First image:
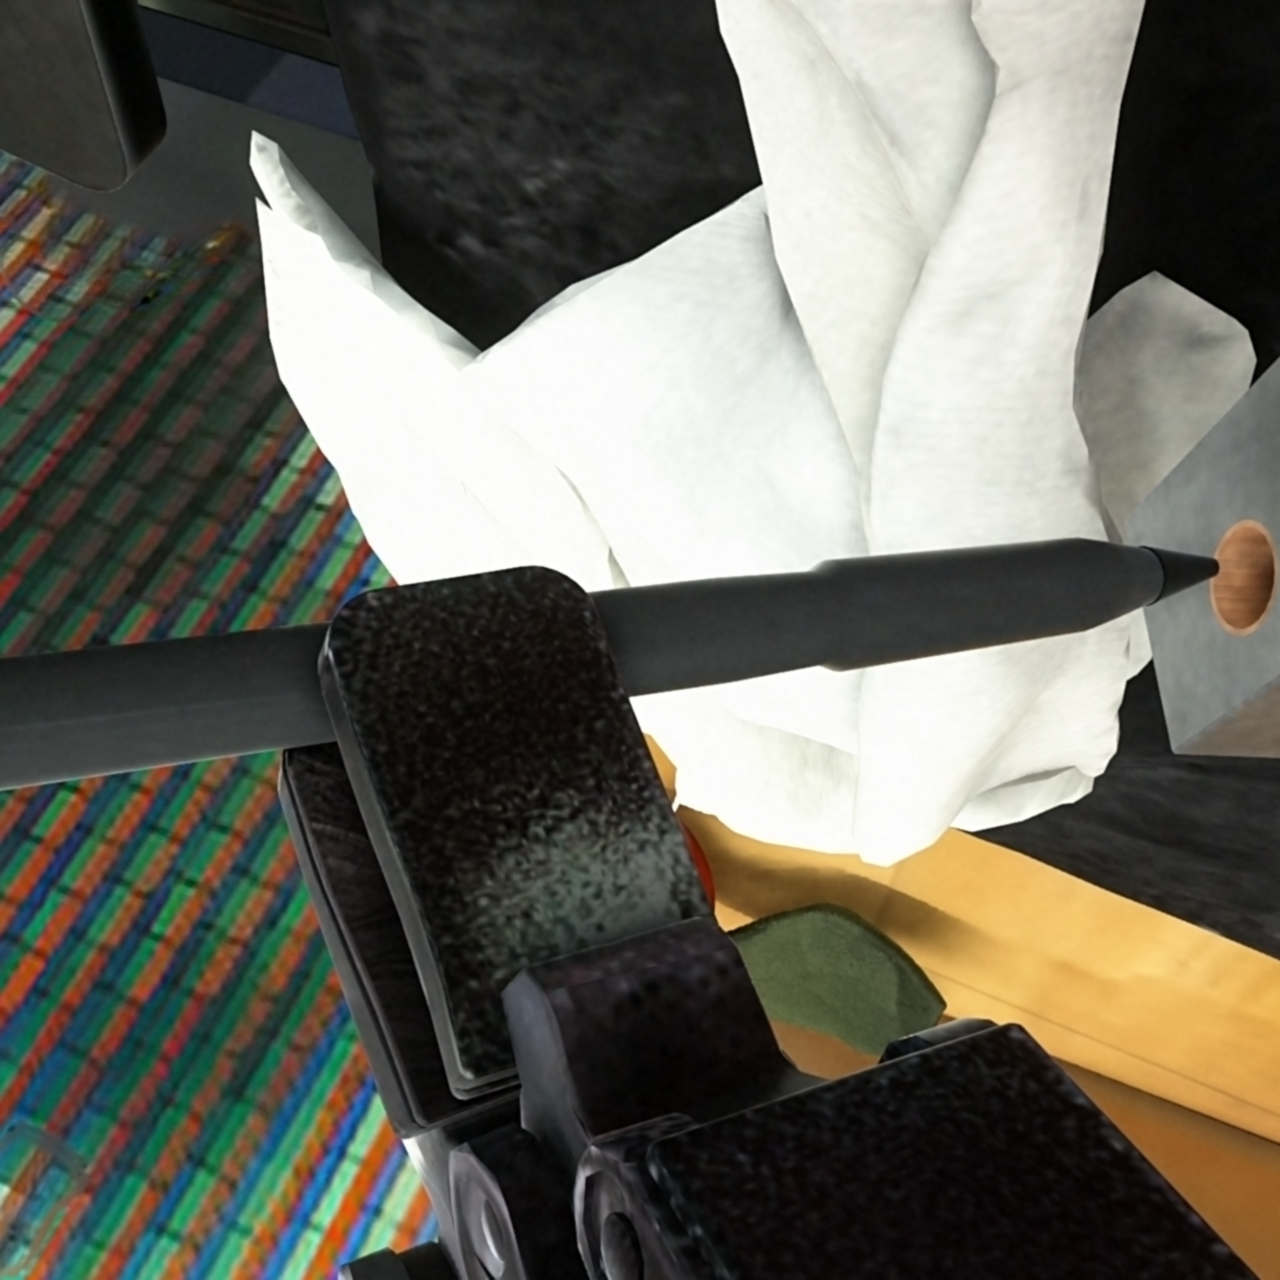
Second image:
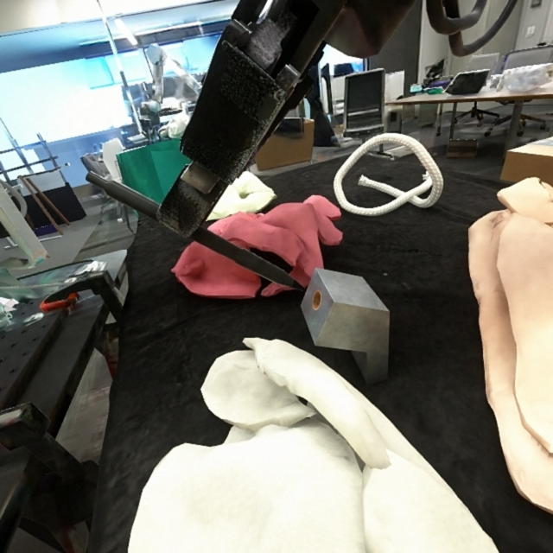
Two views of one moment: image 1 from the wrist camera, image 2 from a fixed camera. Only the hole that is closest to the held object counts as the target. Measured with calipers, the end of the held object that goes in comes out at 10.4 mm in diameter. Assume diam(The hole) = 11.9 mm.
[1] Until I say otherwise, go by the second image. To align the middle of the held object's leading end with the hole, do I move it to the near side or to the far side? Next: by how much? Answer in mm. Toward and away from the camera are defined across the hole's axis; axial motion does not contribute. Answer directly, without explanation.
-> 4.3 mm to the near side

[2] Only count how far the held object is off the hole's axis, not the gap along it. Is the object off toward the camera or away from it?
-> away

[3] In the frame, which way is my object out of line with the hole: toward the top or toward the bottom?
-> top

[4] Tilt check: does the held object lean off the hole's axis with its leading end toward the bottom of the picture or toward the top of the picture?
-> Down

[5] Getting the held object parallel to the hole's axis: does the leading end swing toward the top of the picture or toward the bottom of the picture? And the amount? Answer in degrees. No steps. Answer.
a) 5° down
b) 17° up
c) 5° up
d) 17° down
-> b

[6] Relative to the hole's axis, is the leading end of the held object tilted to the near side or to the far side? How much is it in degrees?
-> 0°
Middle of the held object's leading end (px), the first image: (1212, 567)
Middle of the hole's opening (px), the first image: (1243, 577)
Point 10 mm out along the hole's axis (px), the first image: (1163, 572)
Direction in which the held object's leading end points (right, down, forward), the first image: [0.91, -0.12, 0.40]
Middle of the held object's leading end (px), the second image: (304, 289)
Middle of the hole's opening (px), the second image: (316, 300)
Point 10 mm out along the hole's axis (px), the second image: (302, 297)
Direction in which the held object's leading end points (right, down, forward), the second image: [0.86, 0.45, 0.24]
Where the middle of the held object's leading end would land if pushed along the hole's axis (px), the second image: (315, 291)

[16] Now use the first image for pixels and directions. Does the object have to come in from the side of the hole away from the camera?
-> No

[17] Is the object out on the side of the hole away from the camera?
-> No

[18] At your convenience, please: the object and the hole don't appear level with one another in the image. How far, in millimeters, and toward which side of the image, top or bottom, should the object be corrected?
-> Toward the bottom, 1.0 mm

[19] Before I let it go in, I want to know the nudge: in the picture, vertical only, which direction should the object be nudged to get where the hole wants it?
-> Down
